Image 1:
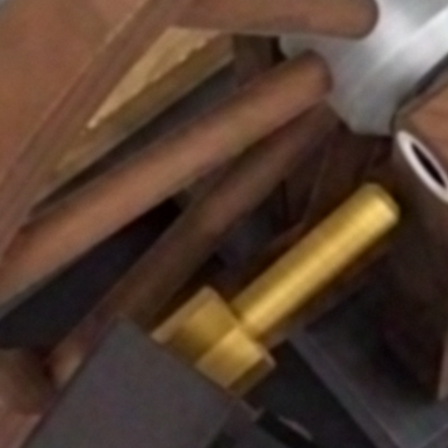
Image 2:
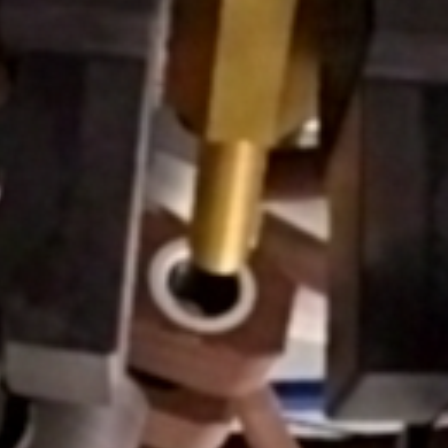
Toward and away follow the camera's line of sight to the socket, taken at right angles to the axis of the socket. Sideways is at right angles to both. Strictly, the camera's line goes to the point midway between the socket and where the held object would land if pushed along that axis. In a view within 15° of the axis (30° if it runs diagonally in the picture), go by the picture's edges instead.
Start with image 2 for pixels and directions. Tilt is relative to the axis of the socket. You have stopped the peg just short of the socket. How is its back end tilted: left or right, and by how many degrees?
Left, 9°
